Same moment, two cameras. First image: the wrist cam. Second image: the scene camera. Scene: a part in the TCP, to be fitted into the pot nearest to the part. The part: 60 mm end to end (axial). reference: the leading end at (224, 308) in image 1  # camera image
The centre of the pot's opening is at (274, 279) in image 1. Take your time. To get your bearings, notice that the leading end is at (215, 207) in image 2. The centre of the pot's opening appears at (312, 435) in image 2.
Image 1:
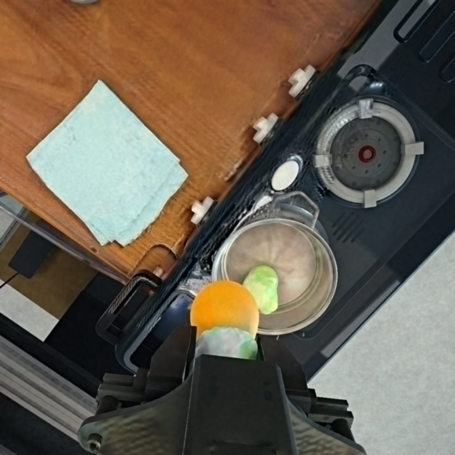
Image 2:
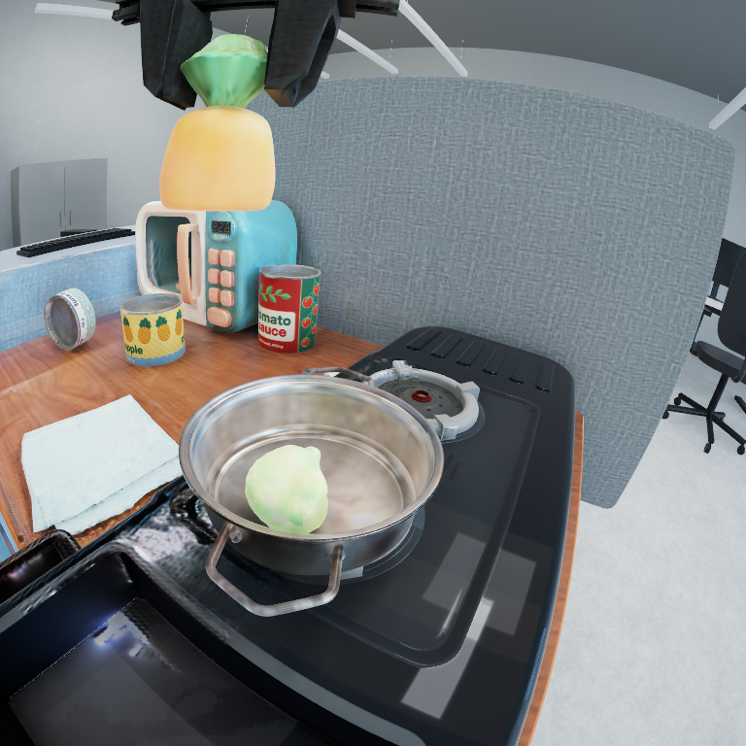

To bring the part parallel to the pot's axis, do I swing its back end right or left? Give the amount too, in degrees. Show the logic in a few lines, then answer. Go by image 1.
Leading end at (224, 308)
30 mm back along its center line: (224, 335)
If it were straight, that would be at (223, 335)
The difference has a component of 1.1 px right
At about 1.92 px/mm, that's 1.1 / 1.92 = 0.6 mm
Its back end leans asin(0.6 / 30) = 1° that way, so its leading end points left
So: Left, 1 degree
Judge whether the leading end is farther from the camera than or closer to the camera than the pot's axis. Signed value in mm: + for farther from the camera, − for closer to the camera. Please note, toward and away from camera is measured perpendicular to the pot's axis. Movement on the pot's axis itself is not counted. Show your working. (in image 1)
Image 1: leading end at (224, 308), pot at (274, 279)
Image 2: leading end at (215, 207), pot at (312, 435)
Let g be the gap along the axis, d the offset away from image 1's camera, and s the offset to the right in image 1
s ≈ -35.5 mm
In image 1 it looks 9.9 mm out along the axis: 0.41 g + 0.91 d + 0.12 s = 9.9
In image 2 it looks 72.1 mm out along the axis: 0.81 g - 0.58 d + 0.1 s = 72.1
Solving: g = 79.0 mm, d = -20.1 mm
So: -20.1
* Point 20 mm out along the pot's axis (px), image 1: (276, 290)
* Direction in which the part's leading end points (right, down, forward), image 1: [-0.01, -0.29, 0.96]
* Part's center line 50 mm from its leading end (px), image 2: (231, 65)
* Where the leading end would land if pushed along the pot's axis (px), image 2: (220, 410)
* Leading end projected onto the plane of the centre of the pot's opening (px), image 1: (226, 260)
